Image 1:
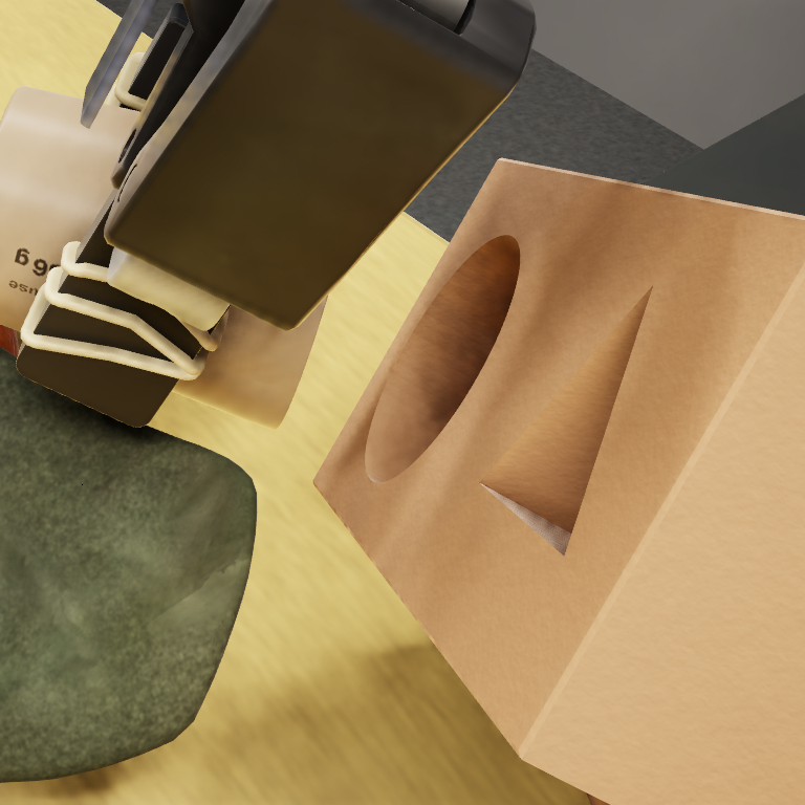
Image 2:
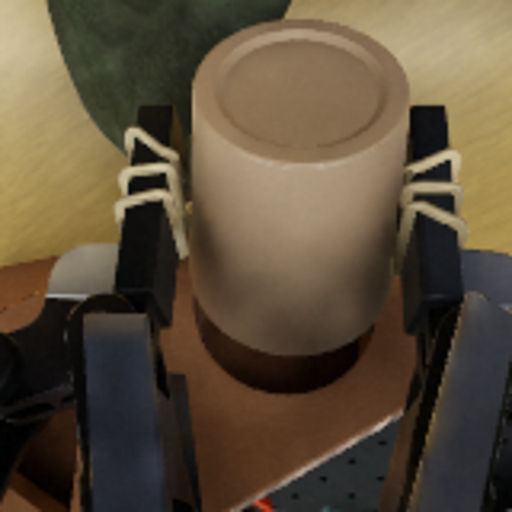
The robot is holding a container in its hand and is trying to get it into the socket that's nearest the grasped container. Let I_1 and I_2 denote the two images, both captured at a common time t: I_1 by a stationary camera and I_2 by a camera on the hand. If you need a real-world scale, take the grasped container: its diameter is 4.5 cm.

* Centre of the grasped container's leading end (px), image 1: [315, 296]
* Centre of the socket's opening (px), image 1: [439, 357]
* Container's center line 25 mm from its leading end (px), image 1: [164, 250]
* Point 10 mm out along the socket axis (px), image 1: [388, 328]
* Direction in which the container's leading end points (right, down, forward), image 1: [0.95, 0.28, 0.15]
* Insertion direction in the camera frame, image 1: [0.84, 0.47, 0.27]
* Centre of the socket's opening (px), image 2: [284, 300]
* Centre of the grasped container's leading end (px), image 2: [290, 263]
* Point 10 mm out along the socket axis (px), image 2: [286, 288]
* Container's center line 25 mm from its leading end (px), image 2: [294, 193]
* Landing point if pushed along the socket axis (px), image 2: [286, 293]
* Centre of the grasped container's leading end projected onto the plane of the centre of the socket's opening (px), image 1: [433, 363]

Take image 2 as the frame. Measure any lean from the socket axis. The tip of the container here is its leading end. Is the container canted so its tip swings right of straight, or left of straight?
Right

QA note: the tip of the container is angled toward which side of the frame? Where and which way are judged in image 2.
Right

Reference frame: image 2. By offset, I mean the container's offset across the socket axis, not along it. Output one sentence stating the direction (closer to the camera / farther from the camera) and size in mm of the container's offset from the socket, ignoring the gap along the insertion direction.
The container is 1.9 mm farther from the camera.

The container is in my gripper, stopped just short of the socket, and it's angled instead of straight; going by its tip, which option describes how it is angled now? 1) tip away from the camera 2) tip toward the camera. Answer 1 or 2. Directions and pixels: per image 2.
2
